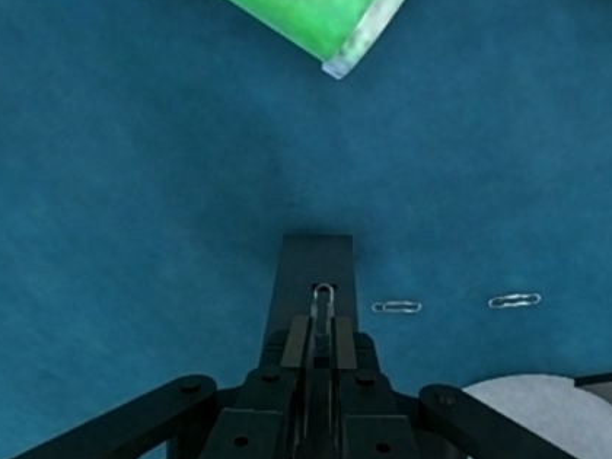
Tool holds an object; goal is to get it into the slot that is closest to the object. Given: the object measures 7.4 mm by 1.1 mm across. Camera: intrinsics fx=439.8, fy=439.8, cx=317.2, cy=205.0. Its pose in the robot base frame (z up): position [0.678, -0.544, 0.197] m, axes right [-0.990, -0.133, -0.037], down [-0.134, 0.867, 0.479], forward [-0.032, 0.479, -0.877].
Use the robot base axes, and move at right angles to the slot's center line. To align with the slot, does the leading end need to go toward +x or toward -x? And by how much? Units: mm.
+x, 0.1 mm
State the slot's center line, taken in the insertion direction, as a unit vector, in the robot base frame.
[-0.14, 0.99, 0.00]
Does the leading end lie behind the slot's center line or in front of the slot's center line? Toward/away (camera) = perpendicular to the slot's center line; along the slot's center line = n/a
behind
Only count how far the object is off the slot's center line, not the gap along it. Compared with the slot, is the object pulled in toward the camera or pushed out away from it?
Pushed out
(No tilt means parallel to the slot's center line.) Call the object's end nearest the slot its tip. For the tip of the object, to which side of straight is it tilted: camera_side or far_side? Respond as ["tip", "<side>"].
["tip", "camera_side"]
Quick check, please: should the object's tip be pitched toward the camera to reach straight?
No
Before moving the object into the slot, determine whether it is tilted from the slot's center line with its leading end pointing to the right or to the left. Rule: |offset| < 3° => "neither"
neither
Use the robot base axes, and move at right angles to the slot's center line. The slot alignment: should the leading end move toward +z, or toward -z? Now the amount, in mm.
+z, 1.6 mm
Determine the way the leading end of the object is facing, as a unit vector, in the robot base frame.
[-0.13, 0.99, 0.10]
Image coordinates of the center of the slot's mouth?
(321, 362)
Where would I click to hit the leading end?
(321, 350)
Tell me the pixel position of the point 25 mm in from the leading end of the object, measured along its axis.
(322, 291)
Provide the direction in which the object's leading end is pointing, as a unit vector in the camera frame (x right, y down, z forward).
[-0.01, 0.92, 0.39]
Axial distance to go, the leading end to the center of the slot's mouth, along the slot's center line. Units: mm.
4.1 mm
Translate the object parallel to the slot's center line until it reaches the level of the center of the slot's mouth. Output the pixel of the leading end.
(321, 358)
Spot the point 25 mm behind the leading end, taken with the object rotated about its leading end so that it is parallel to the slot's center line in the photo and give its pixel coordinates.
(321, 296)
